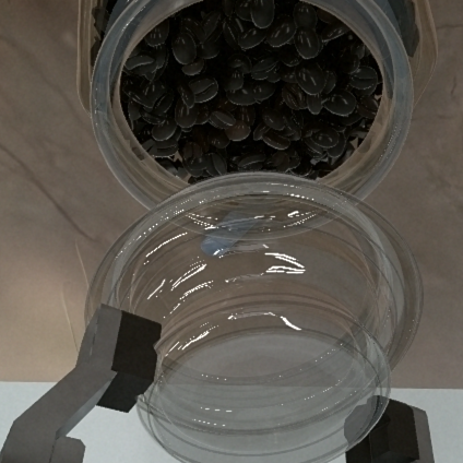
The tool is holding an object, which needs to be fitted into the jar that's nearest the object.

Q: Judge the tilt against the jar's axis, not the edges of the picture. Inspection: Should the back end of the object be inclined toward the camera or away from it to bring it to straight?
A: The back end should be inclined 15° away from the camera.
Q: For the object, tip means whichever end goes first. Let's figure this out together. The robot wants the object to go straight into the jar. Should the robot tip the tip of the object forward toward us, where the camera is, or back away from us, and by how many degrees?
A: Forward toward us, 15 degrees.
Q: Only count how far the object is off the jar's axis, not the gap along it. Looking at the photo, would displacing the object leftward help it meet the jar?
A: Yes
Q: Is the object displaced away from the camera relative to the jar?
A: Yes
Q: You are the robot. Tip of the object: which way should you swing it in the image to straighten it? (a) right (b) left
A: a
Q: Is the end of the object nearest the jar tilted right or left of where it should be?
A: left
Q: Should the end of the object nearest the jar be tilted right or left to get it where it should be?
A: right
